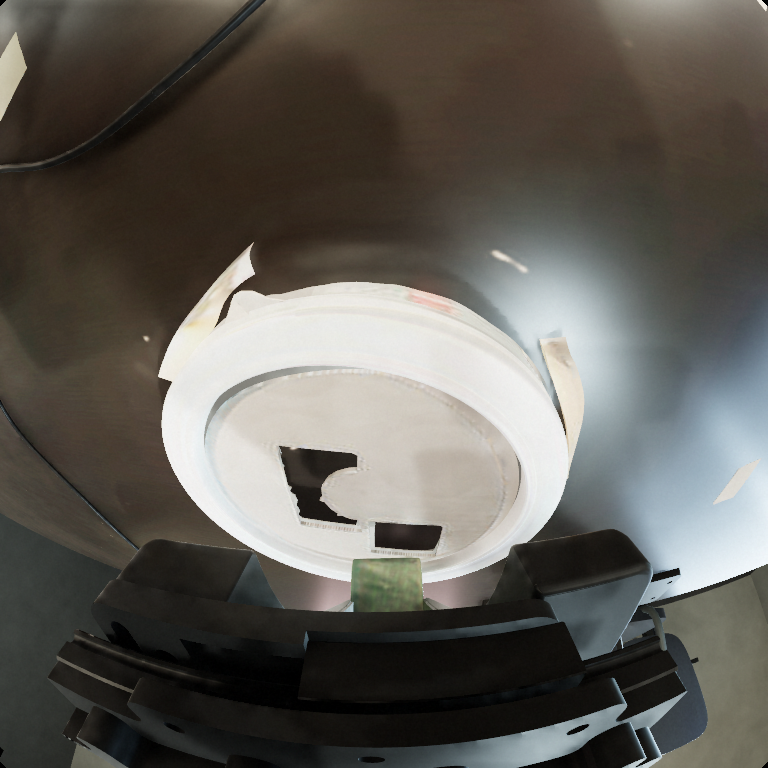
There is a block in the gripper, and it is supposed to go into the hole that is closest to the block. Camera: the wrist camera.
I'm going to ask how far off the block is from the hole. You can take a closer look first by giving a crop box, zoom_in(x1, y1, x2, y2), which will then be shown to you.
zoom_in(290, 480, 470, 660)
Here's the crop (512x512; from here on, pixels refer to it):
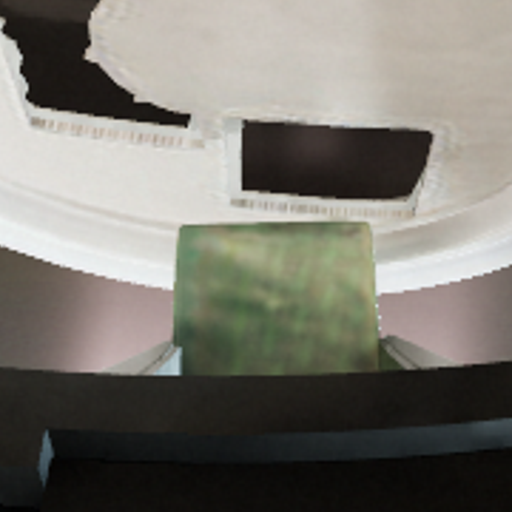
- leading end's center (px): (276, 250)
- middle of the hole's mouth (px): (326, 173)
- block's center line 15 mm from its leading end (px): (277, 337)
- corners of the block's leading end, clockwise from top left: (175, 220), (373, 215), (364, 274), (193, 278)
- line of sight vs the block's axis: 70°
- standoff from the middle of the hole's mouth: 22.2 mm
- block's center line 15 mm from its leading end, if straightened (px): (267, 334)
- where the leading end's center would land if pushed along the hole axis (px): (287, 138)

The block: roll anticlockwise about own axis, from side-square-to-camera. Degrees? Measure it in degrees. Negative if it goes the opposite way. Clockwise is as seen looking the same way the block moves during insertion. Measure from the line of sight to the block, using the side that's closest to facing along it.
1

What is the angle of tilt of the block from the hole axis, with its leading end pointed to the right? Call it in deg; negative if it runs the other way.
-6

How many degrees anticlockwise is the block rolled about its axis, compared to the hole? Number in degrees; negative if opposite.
1

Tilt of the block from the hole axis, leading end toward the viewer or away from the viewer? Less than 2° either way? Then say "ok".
toward

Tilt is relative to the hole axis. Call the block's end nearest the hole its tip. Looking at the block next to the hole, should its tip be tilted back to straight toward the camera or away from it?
Its tip should be tilted back away from the camera.

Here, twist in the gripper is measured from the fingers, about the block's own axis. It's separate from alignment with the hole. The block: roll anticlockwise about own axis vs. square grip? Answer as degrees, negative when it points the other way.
1

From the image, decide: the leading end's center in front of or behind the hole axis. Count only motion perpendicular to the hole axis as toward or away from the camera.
in front

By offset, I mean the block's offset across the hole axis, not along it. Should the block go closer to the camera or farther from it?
Farther
